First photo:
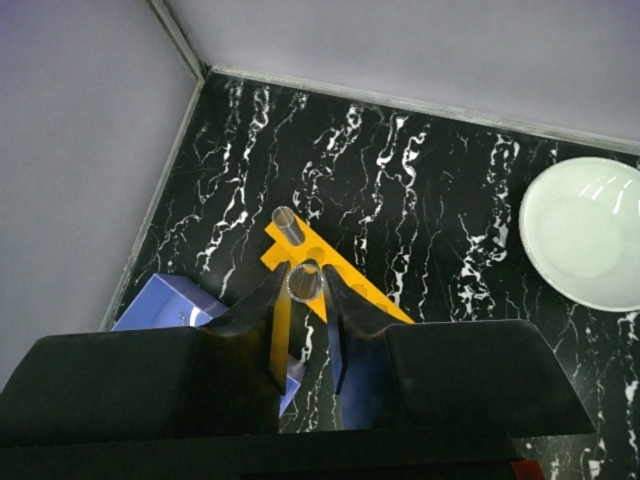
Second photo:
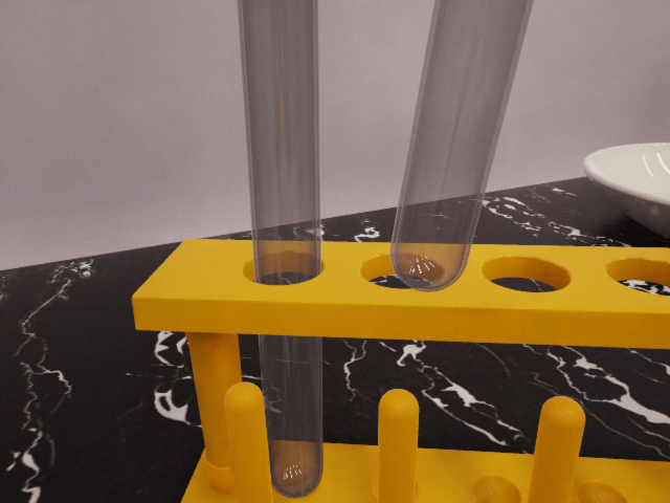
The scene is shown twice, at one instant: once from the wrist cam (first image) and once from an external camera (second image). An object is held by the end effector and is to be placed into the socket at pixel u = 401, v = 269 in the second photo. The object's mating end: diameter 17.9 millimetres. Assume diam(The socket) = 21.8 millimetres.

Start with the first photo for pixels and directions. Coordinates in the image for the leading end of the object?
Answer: (310, 266)
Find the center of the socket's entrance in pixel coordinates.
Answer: (315, 255)
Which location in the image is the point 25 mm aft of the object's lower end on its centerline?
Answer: (310, 267)
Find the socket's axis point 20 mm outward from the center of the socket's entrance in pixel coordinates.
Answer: (314, 252)
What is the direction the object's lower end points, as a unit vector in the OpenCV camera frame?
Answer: [-0.02, 0.05, 1.00]
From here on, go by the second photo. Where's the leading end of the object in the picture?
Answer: (421, 286)
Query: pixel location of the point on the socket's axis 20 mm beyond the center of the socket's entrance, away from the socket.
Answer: (403, 197)
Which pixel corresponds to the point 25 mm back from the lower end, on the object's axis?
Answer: (442, 189)
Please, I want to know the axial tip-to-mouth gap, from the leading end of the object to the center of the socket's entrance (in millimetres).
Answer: 2.0
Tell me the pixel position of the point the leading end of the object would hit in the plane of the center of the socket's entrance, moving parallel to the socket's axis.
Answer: (421, 293)
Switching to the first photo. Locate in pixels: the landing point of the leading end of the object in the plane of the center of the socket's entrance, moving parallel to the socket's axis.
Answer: (310, 266)
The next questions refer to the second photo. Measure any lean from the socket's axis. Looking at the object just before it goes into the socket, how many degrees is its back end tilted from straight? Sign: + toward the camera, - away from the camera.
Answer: +3°
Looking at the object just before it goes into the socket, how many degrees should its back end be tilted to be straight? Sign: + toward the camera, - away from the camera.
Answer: -3°
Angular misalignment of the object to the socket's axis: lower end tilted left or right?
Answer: Left
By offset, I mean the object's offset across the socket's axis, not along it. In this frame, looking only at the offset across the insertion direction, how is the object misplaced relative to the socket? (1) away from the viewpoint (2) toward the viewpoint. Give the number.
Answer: 2
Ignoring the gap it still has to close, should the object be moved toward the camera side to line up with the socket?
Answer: No
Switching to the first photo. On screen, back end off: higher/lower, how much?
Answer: Lower, 8°
